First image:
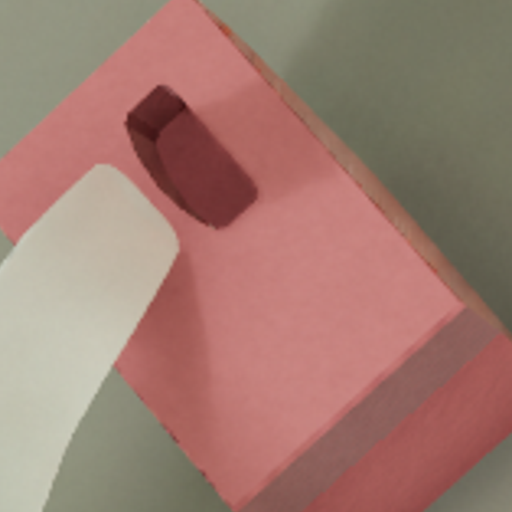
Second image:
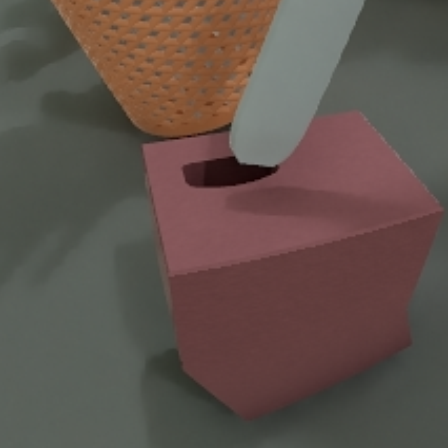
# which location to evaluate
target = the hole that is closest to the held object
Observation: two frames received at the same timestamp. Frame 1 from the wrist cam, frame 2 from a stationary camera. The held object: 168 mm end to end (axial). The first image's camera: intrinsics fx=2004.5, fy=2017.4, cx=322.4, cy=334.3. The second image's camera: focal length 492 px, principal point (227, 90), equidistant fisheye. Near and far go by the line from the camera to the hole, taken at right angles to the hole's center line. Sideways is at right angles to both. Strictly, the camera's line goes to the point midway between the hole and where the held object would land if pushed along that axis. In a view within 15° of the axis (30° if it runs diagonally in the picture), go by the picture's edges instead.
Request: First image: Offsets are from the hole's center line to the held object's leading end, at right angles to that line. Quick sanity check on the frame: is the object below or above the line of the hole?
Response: Below
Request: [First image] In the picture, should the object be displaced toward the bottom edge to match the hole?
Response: No
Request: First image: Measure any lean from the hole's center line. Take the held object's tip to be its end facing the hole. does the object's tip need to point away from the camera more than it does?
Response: no
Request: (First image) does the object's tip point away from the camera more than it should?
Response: yes
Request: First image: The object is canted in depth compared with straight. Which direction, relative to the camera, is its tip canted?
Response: Away from the camera
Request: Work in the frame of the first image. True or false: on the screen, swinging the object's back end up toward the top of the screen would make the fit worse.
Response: False
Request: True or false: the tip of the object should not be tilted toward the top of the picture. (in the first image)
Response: True
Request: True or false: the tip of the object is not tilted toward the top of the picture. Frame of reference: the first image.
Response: False
